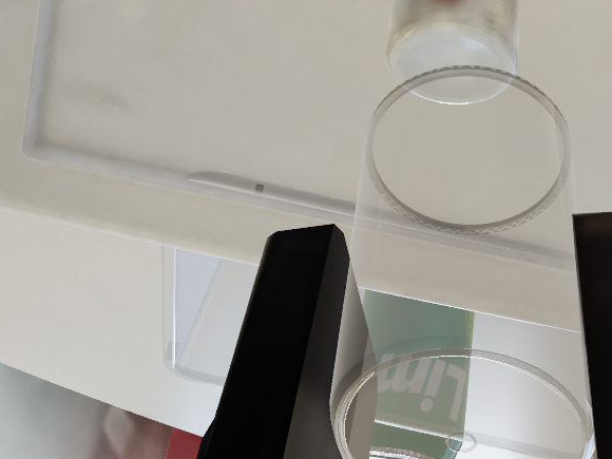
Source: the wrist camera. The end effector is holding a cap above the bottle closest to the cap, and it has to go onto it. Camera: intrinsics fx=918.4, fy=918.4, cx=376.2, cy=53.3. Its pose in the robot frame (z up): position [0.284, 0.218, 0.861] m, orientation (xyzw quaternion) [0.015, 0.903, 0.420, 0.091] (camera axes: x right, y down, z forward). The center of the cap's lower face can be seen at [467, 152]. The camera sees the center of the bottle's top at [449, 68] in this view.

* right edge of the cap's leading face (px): [570, 162]
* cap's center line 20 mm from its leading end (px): [464, 283]
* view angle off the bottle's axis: 51°
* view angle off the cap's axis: 37°
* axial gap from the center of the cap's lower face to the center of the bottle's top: 11.9 mm
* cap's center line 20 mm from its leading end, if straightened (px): [448, 321]
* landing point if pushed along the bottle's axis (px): [475, 70]
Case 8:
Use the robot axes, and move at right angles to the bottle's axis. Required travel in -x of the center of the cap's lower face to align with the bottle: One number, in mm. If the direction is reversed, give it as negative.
-3.1
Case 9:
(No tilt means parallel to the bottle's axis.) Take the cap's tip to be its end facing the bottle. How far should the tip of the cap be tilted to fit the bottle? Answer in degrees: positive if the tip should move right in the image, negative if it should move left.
+3°
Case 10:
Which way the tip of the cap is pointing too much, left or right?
It points too much to the left.
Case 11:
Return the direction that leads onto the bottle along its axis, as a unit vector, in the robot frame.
[0.00, 0.00, -1.00]
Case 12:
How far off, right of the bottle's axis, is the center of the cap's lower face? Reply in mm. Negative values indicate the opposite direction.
3.1
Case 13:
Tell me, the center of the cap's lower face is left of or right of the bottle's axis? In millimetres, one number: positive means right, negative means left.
3.1
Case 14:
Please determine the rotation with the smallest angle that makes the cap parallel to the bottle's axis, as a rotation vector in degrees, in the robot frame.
[-18, 5, 0]
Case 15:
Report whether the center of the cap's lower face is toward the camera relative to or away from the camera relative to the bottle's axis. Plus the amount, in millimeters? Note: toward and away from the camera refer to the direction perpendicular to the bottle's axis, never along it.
0.1 mm toward
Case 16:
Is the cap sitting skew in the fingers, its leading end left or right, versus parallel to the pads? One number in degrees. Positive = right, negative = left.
-1
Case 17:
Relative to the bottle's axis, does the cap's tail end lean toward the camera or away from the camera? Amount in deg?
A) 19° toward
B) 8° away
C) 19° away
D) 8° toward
A
